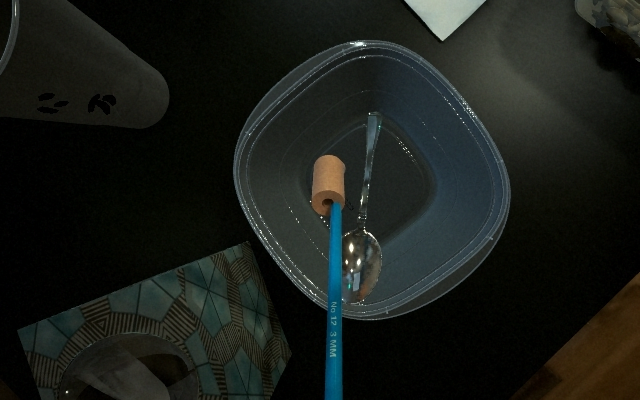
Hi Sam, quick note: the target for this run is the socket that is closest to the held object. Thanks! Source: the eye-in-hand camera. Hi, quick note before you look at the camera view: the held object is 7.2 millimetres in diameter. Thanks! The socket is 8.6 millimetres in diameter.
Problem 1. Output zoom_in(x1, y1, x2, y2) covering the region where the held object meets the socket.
zoom_in(280, 150, 380, 250)
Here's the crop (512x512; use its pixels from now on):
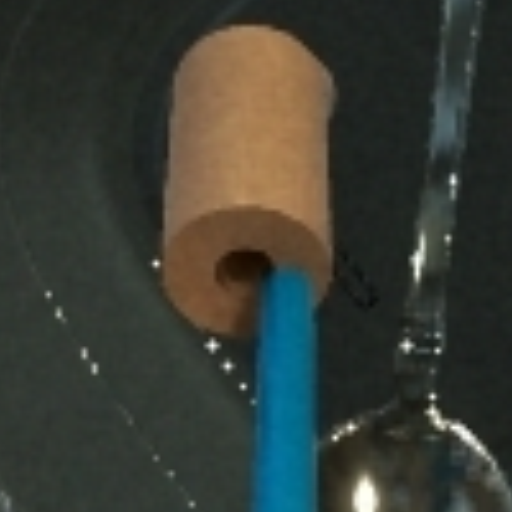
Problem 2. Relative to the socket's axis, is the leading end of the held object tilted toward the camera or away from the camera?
away
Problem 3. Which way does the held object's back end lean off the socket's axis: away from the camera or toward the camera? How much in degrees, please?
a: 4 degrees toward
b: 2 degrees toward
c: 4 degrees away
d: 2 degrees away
a
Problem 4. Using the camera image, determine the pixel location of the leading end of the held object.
(287, 286)
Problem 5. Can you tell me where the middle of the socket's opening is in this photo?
(246, 273)
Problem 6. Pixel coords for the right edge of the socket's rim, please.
(277, 273)
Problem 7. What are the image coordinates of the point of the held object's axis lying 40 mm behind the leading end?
(284, 481)
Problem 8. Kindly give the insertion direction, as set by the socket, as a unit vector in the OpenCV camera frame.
[0.03, -0.62, 0.78]
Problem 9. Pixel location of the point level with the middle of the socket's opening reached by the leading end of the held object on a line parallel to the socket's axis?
(287, 276)
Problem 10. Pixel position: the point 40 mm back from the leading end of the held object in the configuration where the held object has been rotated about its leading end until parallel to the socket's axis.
(289, 498)
